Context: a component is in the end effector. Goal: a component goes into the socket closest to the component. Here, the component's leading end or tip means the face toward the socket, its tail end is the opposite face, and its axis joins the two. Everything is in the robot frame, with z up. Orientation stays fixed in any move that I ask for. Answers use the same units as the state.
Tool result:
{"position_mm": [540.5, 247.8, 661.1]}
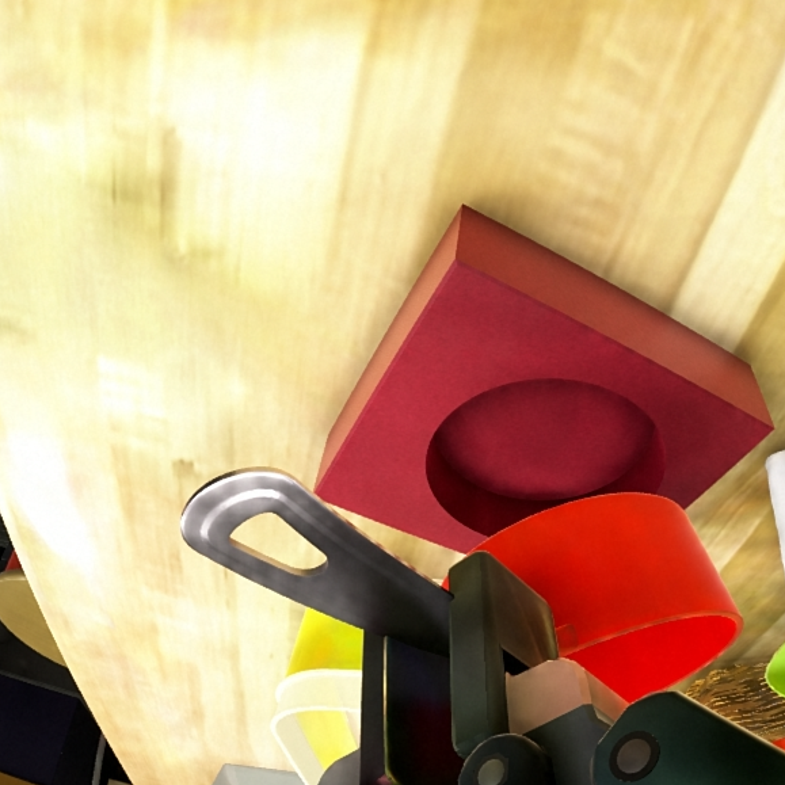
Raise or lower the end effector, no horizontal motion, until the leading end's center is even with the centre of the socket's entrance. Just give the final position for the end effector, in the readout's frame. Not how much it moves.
[540.5, 247.8, 624.8]
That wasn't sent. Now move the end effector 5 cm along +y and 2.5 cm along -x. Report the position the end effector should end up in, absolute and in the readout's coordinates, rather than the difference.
[515.5, 297.8, 661.1]
